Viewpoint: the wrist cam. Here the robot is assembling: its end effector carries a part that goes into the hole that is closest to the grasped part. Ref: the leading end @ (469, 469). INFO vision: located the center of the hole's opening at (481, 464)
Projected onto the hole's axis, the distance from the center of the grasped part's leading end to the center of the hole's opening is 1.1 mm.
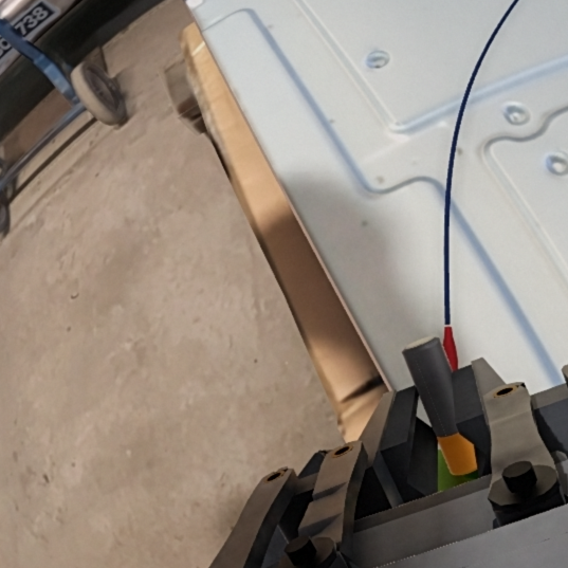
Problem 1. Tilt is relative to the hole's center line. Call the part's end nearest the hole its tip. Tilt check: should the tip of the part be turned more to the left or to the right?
left
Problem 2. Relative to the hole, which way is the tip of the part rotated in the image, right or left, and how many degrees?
Right, 3 degrees
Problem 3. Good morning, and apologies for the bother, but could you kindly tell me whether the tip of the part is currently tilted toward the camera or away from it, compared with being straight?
Toward
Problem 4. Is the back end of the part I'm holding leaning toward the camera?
No.
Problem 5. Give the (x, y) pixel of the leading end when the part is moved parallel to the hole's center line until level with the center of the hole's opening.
(470, 471)
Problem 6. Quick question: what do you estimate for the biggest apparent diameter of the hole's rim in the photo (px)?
45 px
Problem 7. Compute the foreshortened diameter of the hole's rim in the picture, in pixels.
24 px
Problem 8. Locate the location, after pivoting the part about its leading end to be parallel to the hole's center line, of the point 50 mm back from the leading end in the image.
(427, 346)
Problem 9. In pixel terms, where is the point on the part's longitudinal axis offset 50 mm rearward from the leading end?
(419, 343)
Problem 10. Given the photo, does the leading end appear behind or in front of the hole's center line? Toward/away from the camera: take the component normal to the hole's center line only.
In front
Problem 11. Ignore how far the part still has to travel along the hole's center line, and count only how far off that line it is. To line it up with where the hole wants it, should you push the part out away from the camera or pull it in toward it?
Push out
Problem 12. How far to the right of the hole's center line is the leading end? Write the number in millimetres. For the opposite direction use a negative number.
-5
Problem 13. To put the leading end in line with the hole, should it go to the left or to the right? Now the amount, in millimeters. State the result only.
Right, 5 mm
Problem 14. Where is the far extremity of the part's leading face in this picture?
(467, 463)
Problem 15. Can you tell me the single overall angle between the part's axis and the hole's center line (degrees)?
10°
